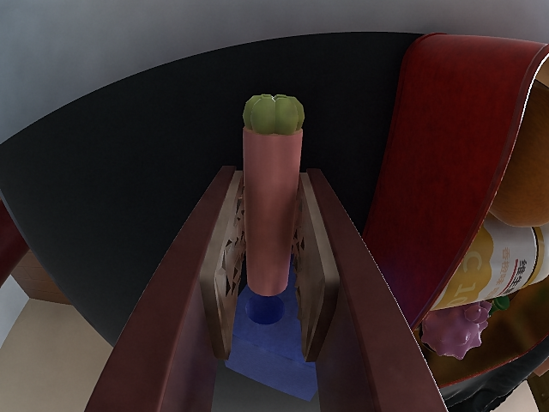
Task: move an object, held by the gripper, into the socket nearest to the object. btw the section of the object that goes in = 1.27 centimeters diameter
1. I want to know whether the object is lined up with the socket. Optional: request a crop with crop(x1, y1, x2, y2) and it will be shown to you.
crop(150, 90, 420, 360)
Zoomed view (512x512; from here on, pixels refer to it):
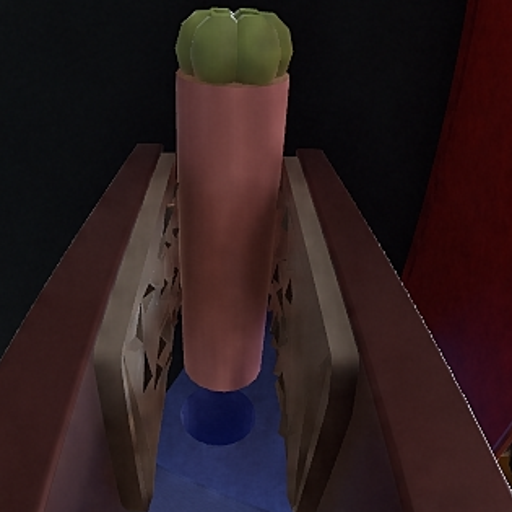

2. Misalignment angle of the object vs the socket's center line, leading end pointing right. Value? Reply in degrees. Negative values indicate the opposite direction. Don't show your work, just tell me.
0

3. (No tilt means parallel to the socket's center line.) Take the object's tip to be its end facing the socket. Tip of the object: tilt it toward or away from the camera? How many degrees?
Away, 3°
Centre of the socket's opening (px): (218, 414)
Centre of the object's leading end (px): (222, 368)
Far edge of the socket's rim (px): (219, 385)
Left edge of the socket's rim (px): (180, 412)
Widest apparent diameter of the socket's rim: 75 px
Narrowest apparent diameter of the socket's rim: 60 px
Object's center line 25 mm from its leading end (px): (226, 241)
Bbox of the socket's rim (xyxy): [180, 385, 255, 445]
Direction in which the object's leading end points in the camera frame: [-0.04, 0.86, 0.50]
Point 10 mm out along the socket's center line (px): (219, 381)
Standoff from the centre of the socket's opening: 14.0 mm
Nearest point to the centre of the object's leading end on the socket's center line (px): (220, 366)
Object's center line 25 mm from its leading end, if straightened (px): (228, 246)
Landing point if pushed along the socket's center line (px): (220, 416)
